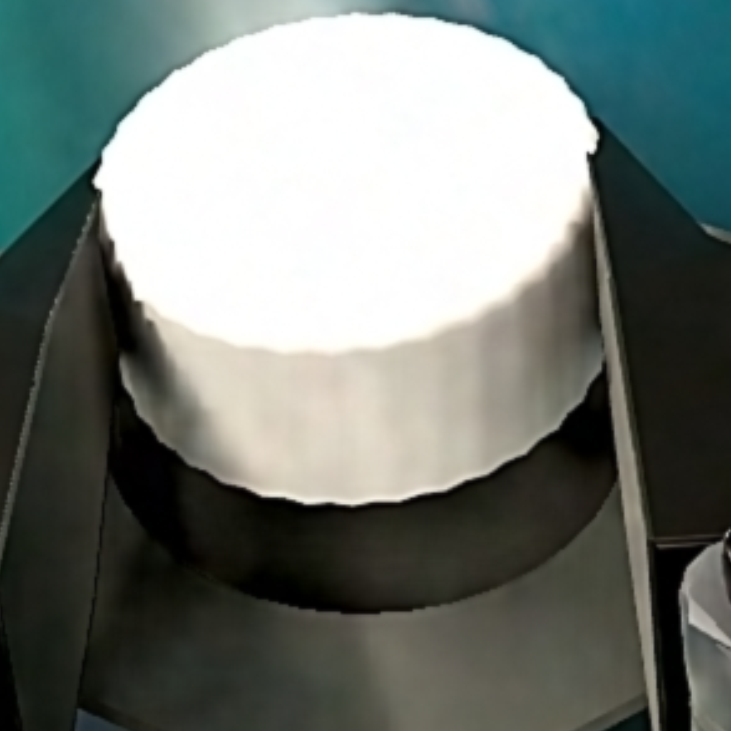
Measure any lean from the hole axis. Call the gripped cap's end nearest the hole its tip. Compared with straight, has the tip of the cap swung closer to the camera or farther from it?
farther
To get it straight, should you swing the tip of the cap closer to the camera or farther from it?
closer
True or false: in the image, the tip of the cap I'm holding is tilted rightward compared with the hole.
True
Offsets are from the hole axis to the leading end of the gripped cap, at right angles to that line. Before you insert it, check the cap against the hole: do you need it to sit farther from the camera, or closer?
Closer
